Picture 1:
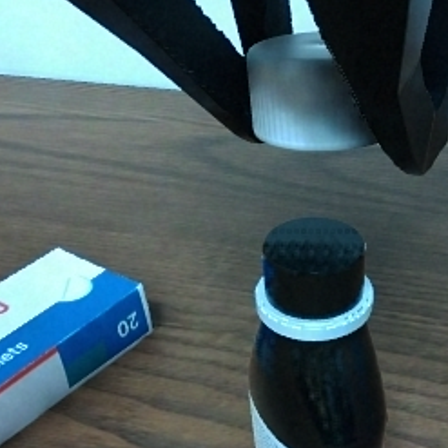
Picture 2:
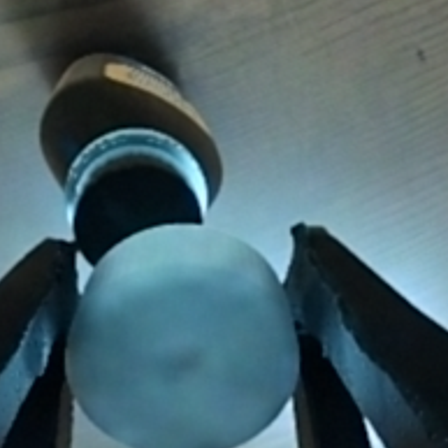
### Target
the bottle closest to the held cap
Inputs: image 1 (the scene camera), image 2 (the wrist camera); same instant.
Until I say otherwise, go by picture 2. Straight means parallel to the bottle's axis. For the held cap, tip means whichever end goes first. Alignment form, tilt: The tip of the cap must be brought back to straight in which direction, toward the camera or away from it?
The tip must be brought back 4° toward the camera.

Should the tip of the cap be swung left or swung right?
It should be swung left.

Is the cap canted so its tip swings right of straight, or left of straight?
Right

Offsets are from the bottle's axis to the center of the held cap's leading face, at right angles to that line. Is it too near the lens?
No

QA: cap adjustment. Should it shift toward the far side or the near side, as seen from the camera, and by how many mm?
Near side, 3.1 mm

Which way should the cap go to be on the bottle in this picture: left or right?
left

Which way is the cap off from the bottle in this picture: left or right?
right

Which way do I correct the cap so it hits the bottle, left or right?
left
